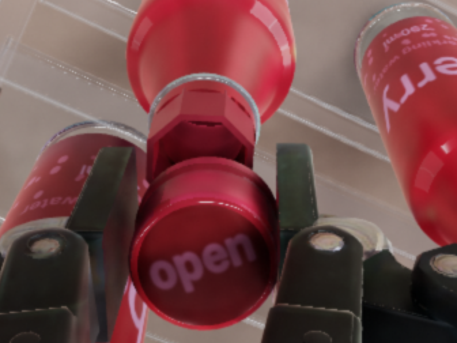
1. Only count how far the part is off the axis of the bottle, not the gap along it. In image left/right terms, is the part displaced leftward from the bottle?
No

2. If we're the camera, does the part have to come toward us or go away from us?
toward us

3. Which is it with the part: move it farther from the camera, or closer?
Move it closer to the camera, 8.9 mm.

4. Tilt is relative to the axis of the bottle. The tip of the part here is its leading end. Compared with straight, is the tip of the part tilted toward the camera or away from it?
The tip is tilted 7° away from the camera.

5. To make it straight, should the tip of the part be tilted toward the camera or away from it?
The tip should be tilted 7° toward the camera.

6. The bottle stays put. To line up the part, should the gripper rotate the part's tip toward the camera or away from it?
Rotate the tip 7° toward the camera.
